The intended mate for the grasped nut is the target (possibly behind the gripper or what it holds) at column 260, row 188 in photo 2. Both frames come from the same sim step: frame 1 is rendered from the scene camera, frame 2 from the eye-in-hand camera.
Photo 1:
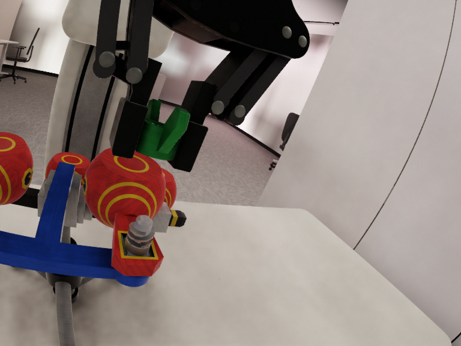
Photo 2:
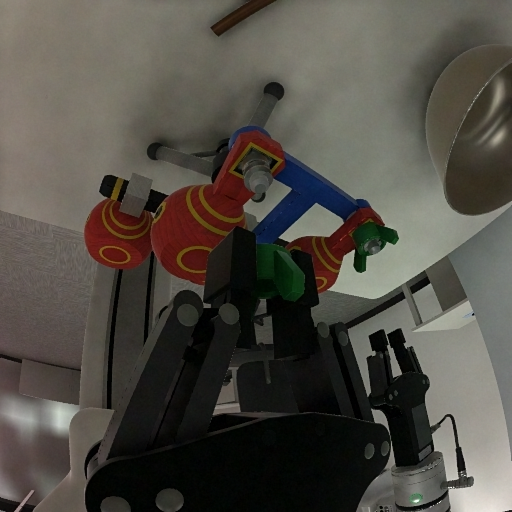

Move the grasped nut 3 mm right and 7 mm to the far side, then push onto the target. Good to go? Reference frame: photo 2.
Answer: Not yet. That move goes the wrong way. Tilt the grasped nut's back end 7° right and 4° to the near side, pivoting on its leading end. Shift the grasped nut 3 mm right and 7 mm to the near side. Then guide it straight on.
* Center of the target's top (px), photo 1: [145, 218]
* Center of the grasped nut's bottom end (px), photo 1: [151, 152]
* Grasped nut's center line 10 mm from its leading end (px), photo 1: [159, 126]
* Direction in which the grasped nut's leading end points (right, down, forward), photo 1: [-0.36, 0.92, 0.18]
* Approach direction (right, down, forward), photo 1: [-0.39, 0.87, 0.31]
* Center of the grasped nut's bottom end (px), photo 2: [263, 257]
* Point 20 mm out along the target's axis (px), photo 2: [269, 230]
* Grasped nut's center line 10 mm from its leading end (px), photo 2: [264, 285]
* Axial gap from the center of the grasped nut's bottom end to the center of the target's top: 25 mm
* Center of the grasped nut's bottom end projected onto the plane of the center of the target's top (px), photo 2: [254, 204]
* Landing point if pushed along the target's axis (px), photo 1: [136, 206]
